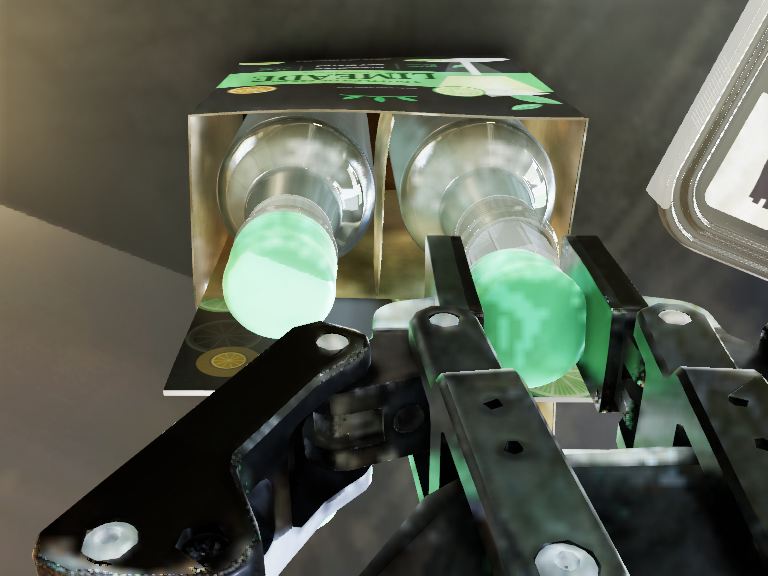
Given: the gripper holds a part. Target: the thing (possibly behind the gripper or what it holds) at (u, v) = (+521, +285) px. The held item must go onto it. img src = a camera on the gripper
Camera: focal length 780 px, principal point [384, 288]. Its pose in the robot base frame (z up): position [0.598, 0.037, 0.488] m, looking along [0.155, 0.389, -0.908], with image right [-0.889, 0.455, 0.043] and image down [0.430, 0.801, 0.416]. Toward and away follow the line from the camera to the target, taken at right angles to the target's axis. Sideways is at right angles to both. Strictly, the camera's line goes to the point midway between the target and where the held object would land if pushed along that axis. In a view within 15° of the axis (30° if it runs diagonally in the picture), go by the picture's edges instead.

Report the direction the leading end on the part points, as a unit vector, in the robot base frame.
[0.08, 0.18, -0.98]
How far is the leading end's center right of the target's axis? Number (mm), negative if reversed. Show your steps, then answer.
Leading end at [510, 305], target at [521, 285]
Gap along the axis ≈ 9.9 mm
Pushed straight on, it lands at [502, 286]
Its miss has a component of 18.3 px left
Scale that way ≈ 4.42 px/mm
Offset = 18.3 / 4.42 = 4.1 mm
=> -4.1
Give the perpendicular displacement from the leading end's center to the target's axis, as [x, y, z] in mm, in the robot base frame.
[-4.1, 1.9, 0.0]
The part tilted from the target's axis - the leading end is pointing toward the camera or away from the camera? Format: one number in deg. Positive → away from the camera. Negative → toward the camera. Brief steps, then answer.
Leading end at [510, 305]
10 mm back along its center line: [519, 317]
If it were straight, that would be at [519, 326]
The difference has a component of 7.5 px toward the camera
At about 4.26 px/mm, that's 7.5 / 4.26 = 1.8 mm
Its tail end leans asin(1.8 / 10) = 10° that way, so its leading end points away from the camera
=> 10
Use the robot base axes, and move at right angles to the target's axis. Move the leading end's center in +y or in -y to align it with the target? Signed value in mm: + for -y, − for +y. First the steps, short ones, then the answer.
Move right ≈ 4.1 mm, along [-1.00, 0.02, 0.00]
Move away from the camera ≈ 1.8 mm, along [0.02, 1.00, 0.00]
y: 4.1 × 0.02 + 1.8 × 1.0 = 1.9 mm
=> -1.9
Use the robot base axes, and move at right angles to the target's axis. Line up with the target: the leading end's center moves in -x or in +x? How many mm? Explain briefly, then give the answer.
Move right ≈ 4.1 mm, along [-1.00, 0.02, 0.00]
Move away from the camera ≈ 1.8 mm, along [0.02, 1.00, 0.00]
x: 4.1 × -1.0 + 1.8 × 0.02 = -4.1 mm
=> 4.1 mm -x
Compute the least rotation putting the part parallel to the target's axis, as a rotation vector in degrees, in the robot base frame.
[-10, 5, 0]
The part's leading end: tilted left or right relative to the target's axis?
Left
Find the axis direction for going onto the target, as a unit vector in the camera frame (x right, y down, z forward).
[-0.04, -0.42, 0.91]
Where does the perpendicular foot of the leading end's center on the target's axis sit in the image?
[531, 304]
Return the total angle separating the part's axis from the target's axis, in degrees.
11
